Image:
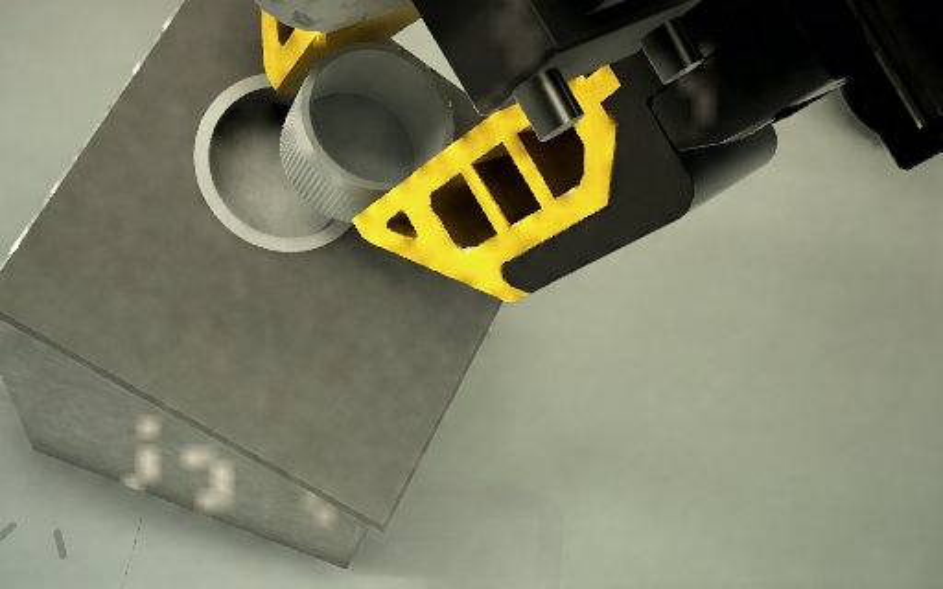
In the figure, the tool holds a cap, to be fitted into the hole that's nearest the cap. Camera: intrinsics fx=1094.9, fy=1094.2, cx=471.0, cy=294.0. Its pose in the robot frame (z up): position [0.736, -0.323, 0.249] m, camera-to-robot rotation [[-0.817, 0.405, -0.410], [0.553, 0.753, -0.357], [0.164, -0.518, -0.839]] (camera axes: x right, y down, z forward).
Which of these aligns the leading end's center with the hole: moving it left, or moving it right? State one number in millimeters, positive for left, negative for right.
10
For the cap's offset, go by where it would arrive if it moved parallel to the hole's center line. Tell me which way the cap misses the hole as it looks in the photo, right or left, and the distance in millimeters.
Right, 10 millimeters
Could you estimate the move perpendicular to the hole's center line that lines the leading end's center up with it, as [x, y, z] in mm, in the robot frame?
[8.8, -3.8, 2.0]
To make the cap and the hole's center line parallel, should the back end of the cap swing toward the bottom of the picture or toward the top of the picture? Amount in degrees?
Down, 8 degrees
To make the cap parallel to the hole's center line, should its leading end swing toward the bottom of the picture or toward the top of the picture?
Up
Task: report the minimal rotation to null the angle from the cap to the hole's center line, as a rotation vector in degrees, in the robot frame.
[-8, 1, 0]
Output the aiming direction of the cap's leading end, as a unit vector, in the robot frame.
[0.01, -0.34, -0.94]
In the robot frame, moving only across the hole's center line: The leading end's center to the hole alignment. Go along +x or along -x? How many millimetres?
+x, 9 mm
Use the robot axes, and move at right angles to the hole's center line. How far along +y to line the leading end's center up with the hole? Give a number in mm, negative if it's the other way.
-4
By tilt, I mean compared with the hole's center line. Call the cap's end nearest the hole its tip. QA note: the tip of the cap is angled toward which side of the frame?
Right
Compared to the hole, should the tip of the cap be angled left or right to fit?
Left.
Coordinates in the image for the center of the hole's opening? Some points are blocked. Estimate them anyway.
(286, 161)
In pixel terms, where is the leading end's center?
(350, 155)
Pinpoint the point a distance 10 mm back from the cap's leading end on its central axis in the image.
(364, 136)
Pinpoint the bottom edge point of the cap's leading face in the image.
(352, 224)
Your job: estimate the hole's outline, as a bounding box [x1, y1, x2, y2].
[208, 86, 360, 238]
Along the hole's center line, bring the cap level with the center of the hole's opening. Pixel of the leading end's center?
(335, 166)
